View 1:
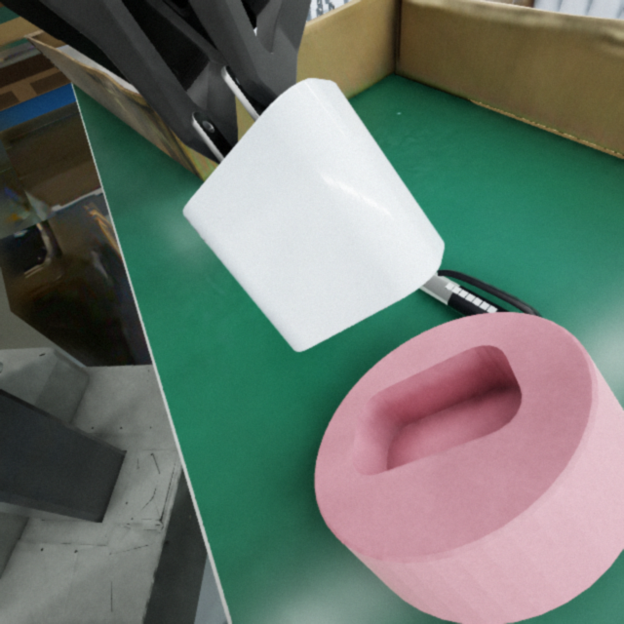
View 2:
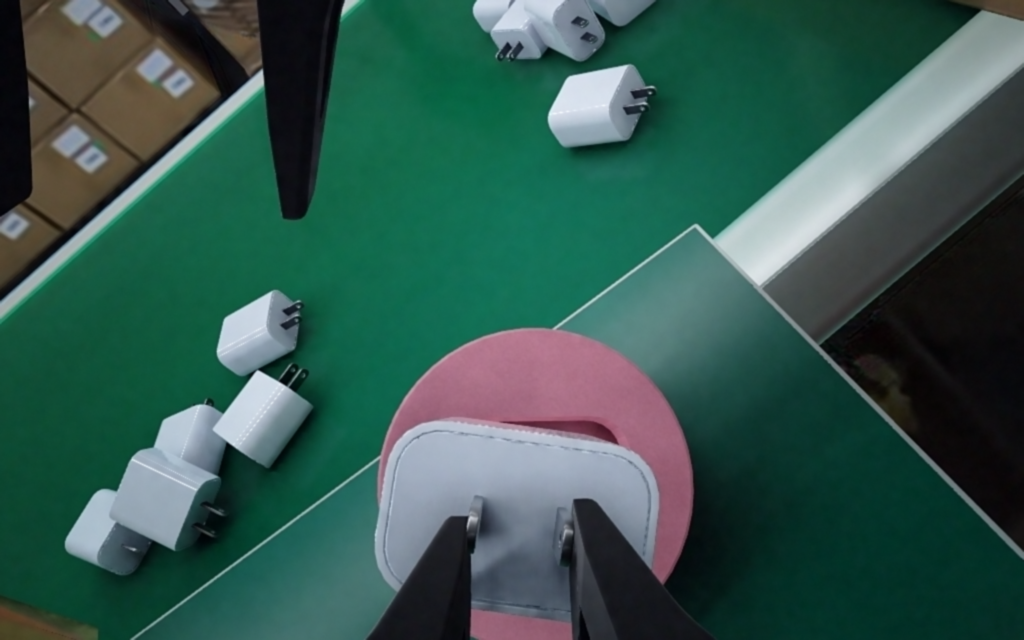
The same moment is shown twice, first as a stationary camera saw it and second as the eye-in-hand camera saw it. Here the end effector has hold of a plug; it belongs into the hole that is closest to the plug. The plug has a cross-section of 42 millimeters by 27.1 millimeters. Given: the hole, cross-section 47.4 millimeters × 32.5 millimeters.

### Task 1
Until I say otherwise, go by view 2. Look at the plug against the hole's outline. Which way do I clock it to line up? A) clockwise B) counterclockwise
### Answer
B
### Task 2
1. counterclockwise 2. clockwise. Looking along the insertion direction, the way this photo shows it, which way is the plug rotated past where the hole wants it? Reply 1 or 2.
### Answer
2
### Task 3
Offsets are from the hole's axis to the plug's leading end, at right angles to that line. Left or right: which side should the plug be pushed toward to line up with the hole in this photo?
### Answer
right
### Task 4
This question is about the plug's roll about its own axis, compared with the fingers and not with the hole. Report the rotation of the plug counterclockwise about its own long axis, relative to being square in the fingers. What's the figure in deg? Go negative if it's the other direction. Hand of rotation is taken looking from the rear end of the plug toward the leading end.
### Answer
-8
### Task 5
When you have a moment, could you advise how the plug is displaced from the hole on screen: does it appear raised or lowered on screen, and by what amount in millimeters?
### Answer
Lowered, 1.3 mm
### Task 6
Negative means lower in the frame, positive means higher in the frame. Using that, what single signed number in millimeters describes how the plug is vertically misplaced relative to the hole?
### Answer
-1.3 mm
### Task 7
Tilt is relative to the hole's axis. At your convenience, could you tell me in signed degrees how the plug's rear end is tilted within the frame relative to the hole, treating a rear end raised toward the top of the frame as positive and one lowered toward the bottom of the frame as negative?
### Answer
-5°
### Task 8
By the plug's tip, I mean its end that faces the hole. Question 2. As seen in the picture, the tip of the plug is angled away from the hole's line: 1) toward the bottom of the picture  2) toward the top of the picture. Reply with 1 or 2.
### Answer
2
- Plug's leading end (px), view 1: (366, 300)
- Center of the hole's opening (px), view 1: (425, 407)
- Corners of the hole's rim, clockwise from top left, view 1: (359, 400), (496, 335), (534, 418), (348, 484)
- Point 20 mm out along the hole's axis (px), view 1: (382, 354)
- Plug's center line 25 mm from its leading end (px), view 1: (303, 216)
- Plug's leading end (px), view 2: (514, 492)
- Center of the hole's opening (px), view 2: (535, 483)
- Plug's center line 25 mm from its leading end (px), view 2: (516, 507)
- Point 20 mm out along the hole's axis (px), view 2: (538, 484)
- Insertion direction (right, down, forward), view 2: [0.00, 0.19, 0.98]
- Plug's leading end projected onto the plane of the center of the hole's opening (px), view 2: (513, 489)
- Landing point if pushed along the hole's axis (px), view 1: (442, 396)
